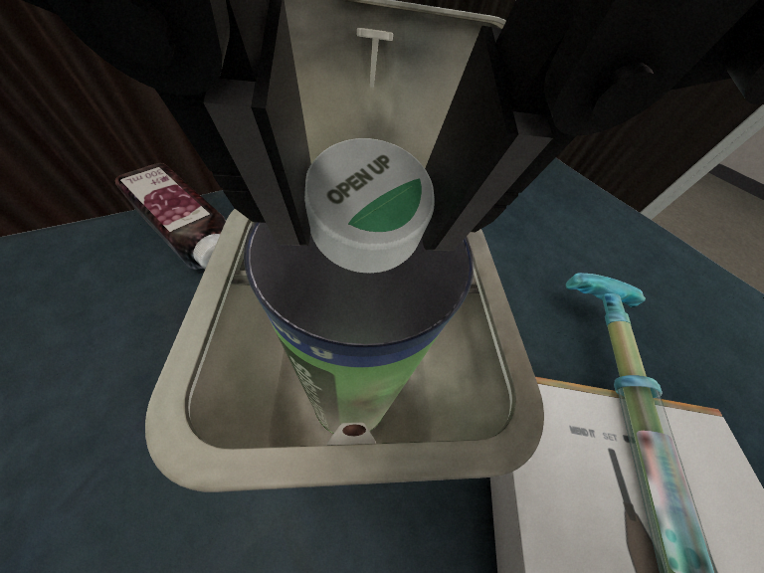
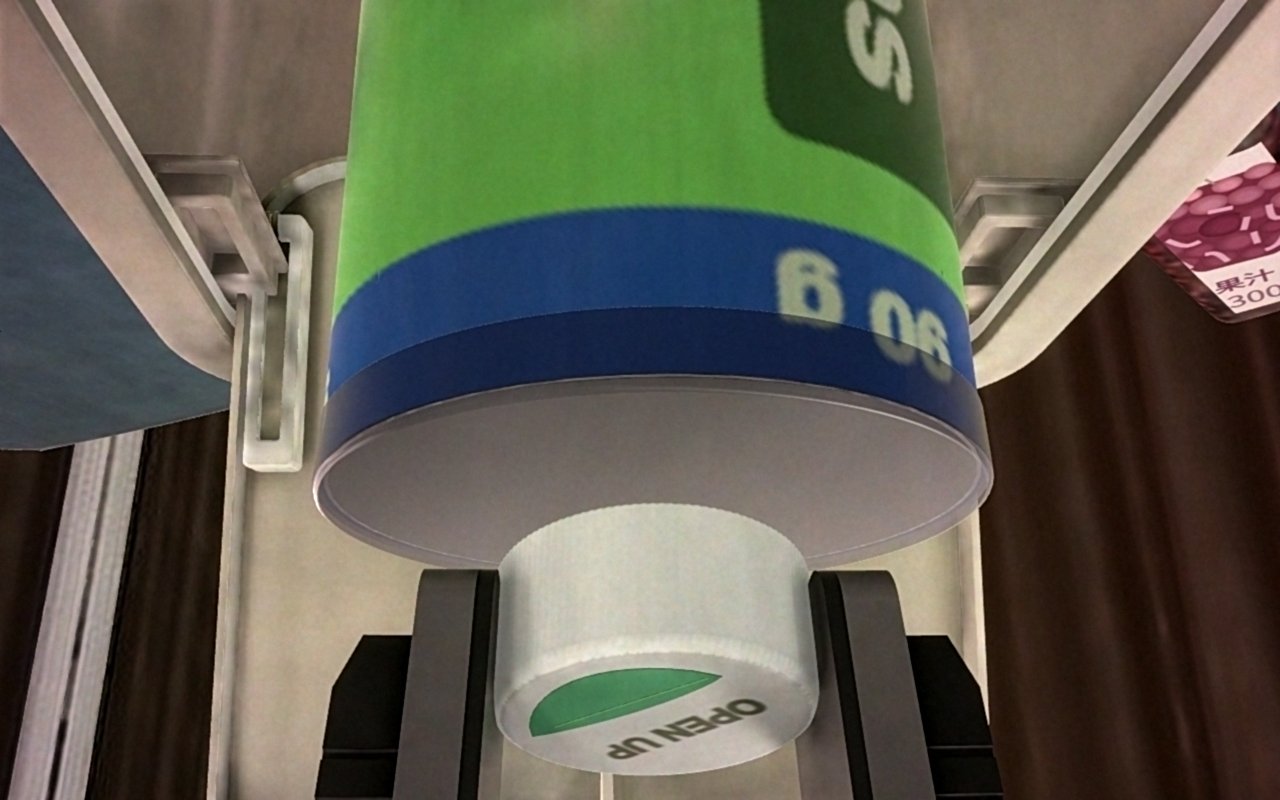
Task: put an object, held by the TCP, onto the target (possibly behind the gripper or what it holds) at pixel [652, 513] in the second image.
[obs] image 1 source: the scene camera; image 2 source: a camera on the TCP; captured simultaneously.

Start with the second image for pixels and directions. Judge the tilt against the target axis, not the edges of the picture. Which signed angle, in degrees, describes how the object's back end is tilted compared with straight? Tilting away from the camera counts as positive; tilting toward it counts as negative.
-16°
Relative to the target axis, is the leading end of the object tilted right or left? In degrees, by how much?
1° left
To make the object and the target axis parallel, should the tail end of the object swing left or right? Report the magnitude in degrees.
1° left
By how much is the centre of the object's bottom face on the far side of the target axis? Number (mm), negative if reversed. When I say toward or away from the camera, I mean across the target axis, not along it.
0
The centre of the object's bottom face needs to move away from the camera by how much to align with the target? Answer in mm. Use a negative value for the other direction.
0
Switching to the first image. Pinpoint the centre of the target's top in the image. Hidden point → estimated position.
[364, 240]
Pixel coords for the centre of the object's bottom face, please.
[366, 221]
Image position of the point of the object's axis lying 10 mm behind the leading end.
[370, 198]
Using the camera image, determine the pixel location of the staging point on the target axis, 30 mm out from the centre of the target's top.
[373, 137]
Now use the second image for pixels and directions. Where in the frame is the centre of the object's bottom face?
[651, 585]
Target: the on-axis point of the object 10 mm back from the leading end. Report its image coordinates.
[654, 680]
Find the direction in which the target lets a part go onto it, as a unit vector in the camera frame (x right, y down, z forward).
[-0.01, -0.93, 0.37]
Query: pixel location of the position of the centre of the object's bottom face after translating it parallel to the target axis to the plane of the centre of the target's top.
[650, 513]
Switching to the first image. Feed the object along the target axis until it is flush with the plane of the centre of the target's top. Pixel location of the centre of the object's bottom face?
[365, 240]
